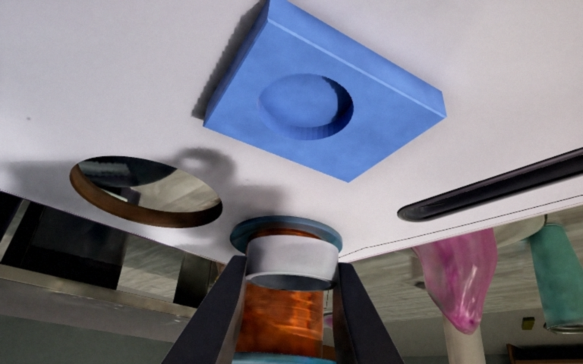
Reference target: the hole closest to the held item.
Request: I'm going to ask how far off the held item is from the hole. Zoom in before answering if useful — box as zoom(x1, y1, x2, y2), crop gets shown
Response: zoom(100, 0, 460, 360)
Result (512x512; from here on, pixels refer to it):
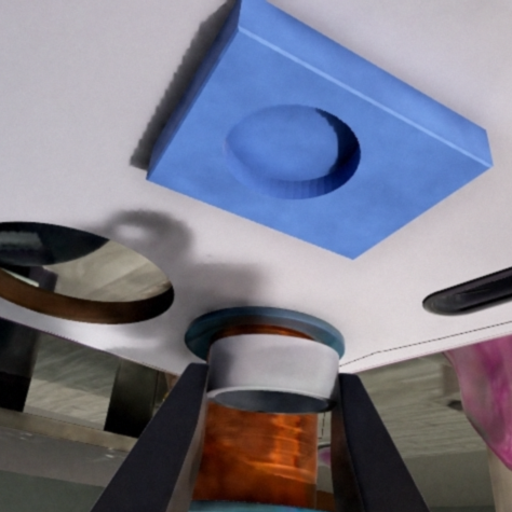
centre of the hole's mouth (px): [291, 157]
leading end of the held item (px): [274, 353]
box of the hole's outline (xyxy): [222, 104, 360, 199]
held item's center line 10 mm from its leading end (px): [271, 401]
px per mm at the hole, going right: 4.4
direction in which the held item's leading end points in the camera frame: [0.07, -0.90, 0.44]
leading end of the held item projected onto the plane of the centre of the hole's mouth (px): [284, 198]
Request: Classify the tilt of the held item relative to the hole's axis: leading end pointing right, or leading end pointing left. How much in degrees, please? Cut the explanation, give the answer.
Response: 0 deg
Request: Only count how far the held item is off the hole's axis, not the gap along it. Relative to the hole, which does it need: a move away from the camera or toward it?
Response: toward
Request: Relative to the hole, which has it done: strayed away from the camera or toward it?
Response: away
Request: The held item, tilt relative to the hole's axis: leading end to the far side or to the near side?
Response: near side
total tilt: 5 deg
